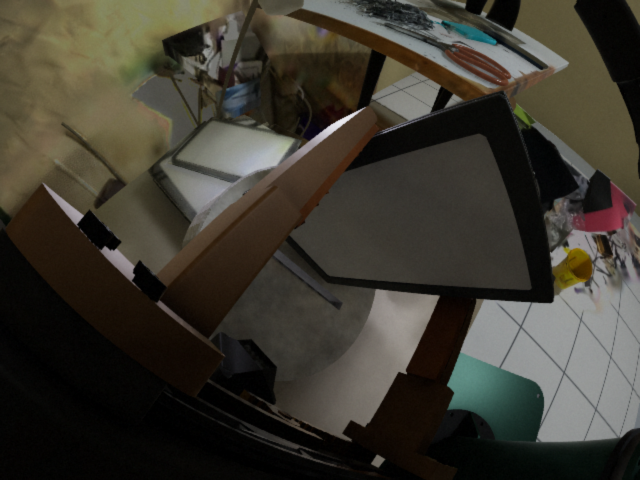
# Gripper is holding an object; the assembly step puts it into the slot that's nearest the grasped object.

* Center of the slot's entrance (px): [301, 275]
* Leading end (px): [289, 240]
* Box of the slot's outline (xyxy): [251, 231, 343, 310]
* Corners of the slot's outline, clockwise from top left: [257, 231], [343, 303], [339, 310], [251, 239]
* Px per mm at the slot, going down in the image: 1.8
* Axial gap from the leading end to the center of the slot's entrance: 5.0 mm
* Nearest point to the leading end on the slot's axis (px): [306, 275]
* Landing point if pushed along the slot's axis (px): [284, 241]
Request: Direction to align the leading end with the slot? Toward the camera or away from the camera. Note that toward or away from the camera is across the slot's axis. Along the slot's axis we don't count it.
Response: Away
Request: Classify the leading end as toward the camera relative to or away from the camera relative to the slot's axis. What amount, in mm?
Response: Toward, 11.3 mm
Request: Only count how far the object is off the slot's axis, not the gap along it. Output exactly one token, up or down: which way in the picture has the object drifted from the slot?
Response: up
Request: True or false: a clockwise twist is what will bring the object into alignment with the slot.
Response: False
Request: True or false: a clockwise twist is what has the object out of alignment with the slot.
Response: True
